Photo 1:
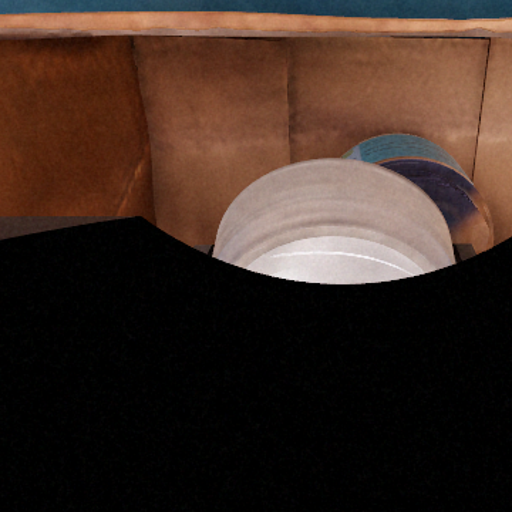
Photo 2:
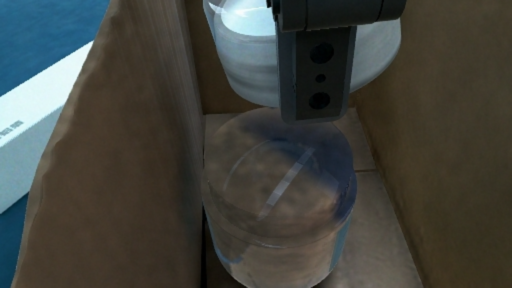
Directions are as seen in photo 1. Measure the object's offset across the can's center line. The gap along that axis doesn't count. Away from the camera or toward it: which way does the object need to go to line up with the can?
away
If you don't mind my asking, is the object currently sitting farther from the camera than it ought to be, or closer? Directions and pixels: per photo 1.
closer
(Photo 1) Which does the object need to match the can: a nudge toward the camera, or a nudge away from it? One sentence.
It needs a nudge away from the camera.
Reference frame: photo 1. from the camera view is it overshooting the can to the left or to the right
to the left
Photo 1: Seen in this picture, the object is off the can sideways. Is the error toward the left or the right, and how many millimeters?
Toward the left, 25 mm
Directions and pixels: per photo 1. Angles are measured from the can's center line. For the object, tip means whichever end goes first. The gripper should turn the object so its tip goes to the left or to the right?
So the tip goes to the left.
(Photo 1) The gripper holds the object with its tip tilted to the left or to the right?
The tip is tilted to the right.
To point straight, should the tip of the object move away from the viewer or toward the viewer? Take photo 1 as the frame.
away
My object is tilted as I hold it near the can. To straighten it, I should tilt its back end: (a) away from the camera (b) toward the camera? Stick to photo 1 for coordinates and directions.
b
